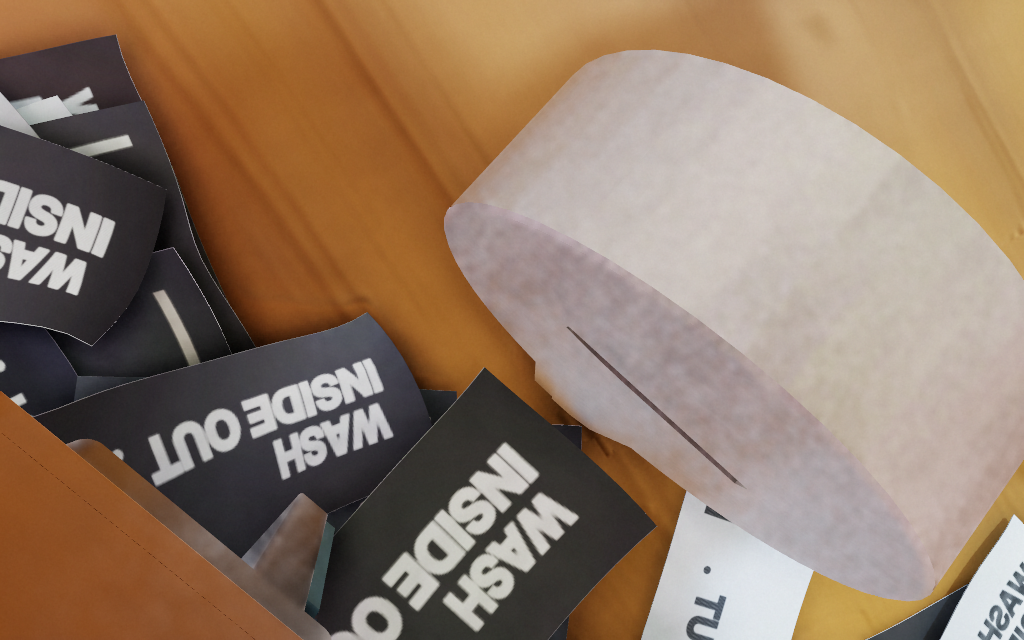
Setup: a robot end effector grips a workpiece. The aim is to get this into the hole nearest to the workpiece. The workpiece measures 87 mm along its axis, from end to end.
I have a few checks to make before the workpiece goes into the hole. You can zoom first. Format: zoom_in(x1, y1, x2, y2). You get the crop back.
zoom_in(360, 30, 970, 640)
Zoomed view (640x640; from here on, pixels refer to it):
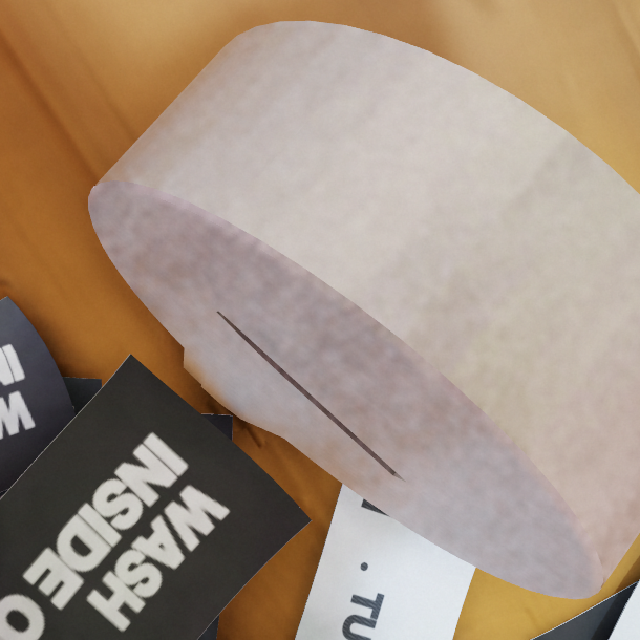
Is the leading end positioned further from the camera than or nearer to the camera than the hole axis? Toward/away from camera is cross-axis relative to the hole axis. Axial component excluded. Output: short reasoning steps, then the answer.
Leading end at x=223, y=433, hole at x=309, y=397
Gap along the axis ≈ 13.1 mm
Pushed straight in, it lands at x=274, y=372
Its miss has a component of 2.8 px further from the camera
Scale that way ≈ 1.33 px/mm
Offset = 2.8 / 1.33 = 2.1 mm
=> Further
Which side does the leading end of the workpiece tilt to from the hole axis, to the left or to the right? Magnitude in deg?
1° right
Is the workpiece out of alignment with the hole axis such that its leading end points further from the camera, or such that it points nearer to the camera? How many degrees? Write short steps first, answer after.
Leading end at x=223, y=433
30 mm back along its center line: x=99, y=577
If it were straight, that would be at x=101, y=581
The difference has a component of 1.2 px further from the camera
At about 0.58 px/mm, that's 1.2 / 0.58 = 2.1 mm
Its back end leans asin(2.1 / 30) = 4° that way, so its leading end points nearer to the camera
=> 4° nearer
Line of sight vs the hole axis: 77°
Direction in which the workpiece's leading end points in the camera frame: [0.66, -0.74, 0.12]
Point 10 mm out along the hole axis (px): x=271, y=445
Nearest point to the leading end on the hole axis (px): x=258, y=460
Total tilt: 4°
